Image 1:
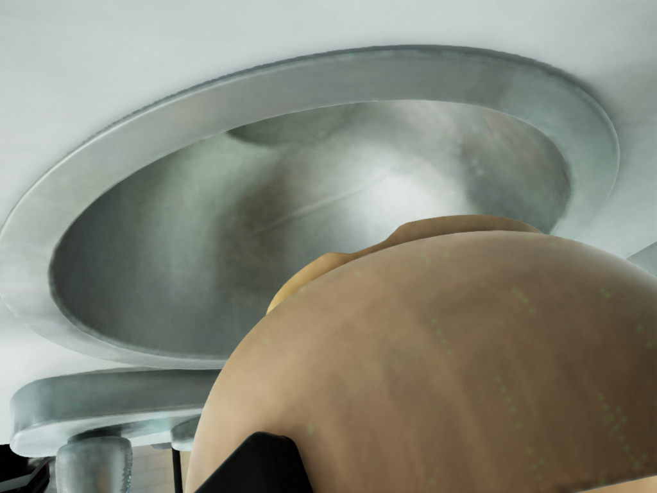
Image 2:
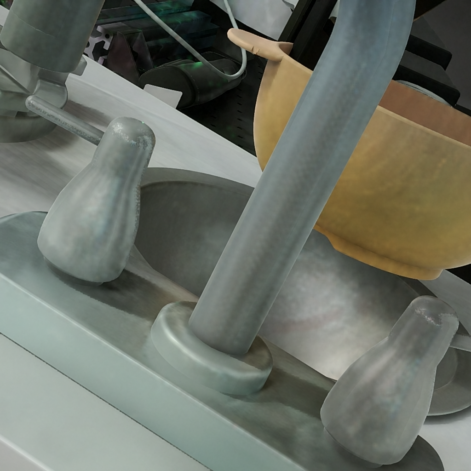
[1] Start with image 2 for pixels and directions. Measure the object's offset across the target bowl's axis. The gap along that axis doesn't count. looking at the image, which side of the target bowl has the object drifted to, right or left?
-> right
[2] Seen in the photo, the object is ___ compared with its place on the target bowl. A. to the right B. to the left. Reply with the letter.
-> A
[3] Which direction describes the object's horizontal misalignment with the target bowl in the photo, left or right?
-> Right
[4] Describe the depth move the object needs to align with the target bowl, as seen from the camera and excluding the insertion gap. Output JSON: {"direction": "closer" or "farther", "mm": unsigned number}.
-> {"direction": "closer", "mm": 21}
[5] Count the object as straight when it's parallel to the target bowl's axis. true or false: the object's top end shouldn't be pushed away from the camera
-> true
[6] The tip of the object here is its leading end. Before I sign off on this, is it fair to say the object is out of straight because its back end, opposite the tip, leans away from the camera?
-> Yes
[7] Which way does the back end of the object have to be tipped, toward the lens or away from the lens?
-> Toward the lens
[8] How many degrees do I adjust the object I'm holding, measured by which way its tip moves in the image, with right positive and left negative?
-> -3°
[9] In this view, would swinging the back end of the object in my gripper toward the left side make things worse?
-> Yes
